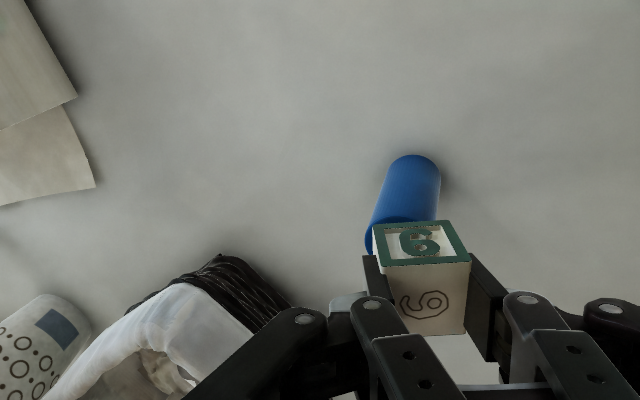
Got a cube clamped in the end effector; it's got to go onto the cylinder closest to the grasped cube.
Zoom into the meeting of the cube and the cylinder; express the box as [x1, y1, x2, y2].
[340, 200, 510, 370]
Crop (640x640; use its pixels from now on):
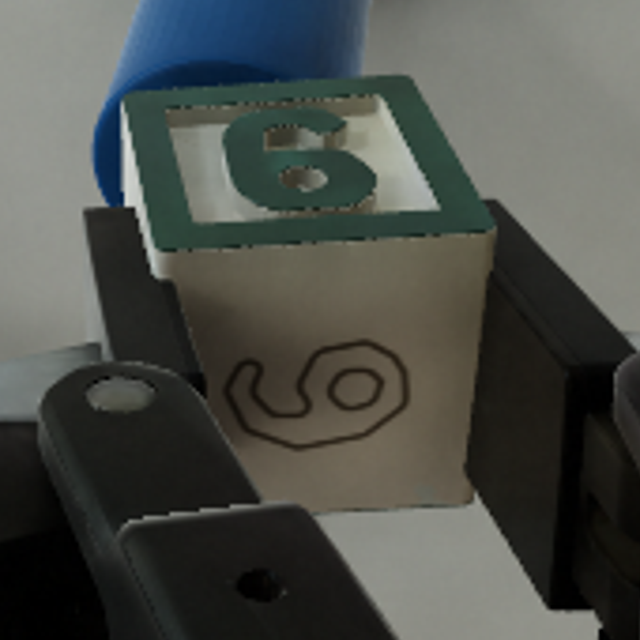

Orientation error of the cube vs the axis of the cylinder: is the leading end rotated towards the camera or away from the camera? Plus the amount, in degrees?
9° away

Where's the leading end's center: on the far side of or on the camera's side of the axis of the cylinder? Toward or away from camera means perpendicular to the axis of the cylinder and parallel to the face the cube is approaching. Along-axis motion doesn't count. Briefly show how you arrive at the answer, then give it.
Leading end at (262, 208), cylinder at (216, 170)
Gap along the axis ≈ 7.5 mm
Pushed straight on, it lands at (269, 166)
Its miss has a component of 15.6 px towards the camera
Scale that way ≈ 7.22 px/mm
Offset = 15.6 / 7.22 = 2.2 mm
Final answer: camera's side

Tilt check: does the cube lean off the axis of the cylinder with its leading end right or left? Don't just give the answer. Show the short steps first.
Leading end at (262, 208)
30 mm back along its center line: (322, 383)
If it were straight, that would be at (225, 409)
The difference has a component of 89.8 px right
At about 11.4 px/mm, that's 89.8 / 11.4 = 7.9 mm
Its tail end leans asin(7.9 / 30) = 15° that way, so its leading end points left
Final answer: left

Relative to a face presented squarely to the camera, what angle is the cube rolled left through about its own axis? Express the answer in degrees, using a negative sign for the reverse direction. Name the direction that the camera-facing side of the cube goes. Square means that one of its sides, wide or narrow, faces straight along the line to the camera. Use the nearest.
-17

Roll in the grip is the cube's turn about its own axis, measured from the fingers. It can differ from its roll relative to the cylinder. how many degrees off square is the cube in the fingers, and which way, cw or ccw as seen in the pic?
2° ccw

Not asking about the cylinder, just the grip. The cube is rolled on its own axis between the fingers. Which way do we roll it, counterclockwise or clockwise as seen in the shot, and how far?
Clockwise, 2°
